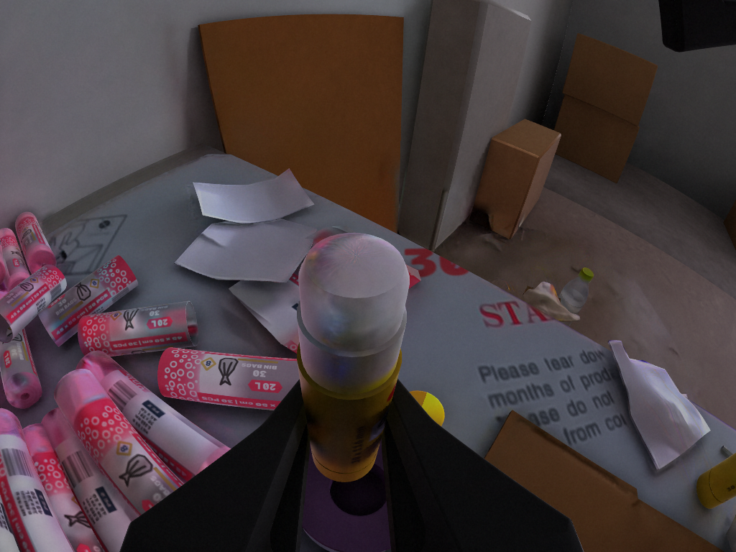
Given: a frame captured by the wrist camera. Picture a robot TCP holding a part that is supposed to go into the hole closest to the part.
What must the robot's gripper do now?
Shift the part 8.7 mm to the right and 6.8 mm nearer to the camera. Then guide it straight in.
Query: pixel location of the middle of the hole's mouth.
x=359, y=487
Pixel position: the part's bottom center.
x=344, y=452
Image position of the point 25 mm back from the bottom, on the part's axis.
x=345, y=427
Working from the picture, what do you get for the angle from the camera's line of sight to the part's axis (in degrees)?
20
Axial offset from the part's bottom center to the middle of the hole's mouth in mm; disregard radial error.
Hard to tell when looking along the axis: probably 9 to 27 mm. A side view would settle it.
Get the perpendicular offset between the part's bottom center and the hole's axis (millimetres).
11.0
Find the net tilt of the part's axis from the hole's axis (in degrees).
1
